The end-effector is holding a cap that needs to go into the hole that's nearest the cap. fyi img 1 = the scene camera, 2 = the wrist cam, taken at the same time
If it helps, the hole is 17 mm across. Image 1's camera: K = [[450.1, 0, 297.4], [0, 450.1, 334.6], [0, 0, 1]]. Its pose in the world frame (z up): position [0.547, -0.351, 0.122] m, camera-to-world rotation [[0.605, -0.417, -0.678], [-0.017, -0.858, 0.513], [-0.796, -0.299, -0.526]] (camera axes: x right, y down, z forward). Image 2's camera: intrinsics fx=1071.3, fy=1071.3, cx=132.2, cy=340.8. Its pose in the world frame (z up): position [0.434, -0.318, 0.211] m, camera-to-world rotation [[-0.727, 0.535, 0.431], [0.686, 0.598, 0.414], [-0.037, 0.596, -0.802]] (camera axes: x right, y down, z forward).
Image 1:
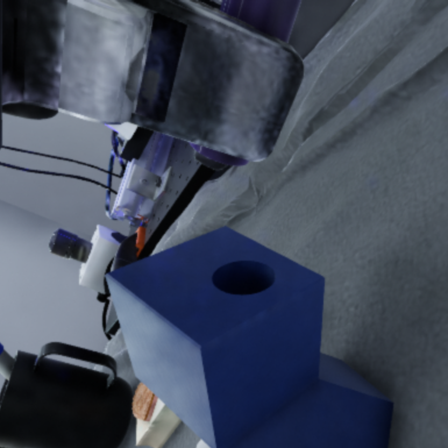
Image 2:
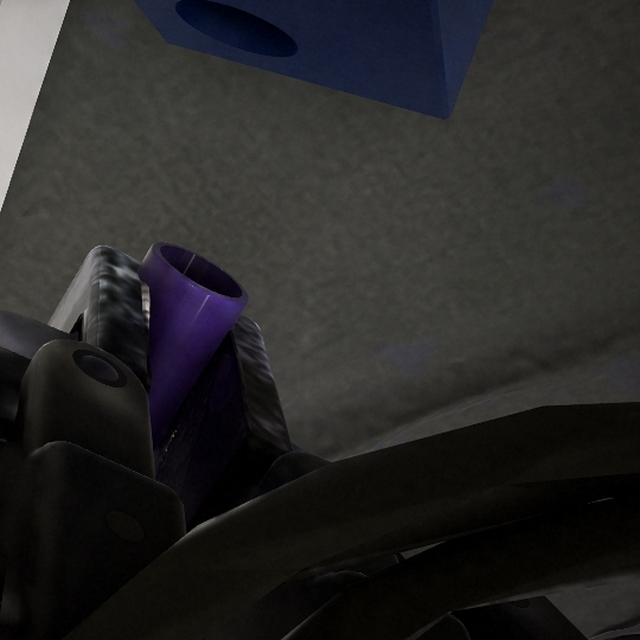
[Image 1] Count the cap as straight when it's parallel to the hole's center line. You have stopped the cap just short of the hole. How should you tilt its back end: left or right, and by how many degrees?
Left, 20.9°

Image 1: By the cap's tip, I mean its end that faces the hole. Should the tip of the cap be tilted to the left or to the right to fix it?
The tip should be tilted to the right.

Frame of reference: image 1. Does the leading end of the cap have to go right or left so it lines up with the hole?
Right

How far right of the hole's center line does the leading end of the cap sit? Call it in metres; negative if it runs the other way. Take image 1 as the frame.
-0.004

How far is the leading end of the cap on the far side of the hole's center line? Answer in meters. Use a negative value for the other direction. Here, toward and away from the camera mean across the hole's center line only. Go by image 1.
0.006
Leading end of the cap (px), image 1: [219, 150]
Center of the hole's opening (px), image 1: [244, 276]
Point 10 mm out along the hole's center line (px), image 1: [241, 243]
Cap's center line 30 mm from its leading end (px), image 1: [261, 2]
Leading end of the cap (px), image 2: [201, 270]
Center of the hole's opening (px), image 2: [236, 29]
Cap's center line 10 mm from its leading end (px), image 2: [164, 334]
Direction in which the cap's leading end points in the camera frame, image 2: [0.47, -0.81, -0.34]
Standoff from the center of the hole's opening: 0.031 m
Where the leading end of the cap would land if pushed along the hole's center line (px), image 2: [286, 44]
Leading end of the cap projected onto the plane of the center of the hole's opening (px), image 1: [229, 266]

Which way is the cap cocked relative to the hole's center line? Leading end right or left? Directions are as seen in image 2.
Right

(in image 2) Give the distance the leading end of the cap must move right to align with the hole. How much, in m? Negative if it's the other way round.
-0.007

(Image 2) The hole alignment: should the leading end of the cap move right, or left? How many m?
Left, 0.007 m
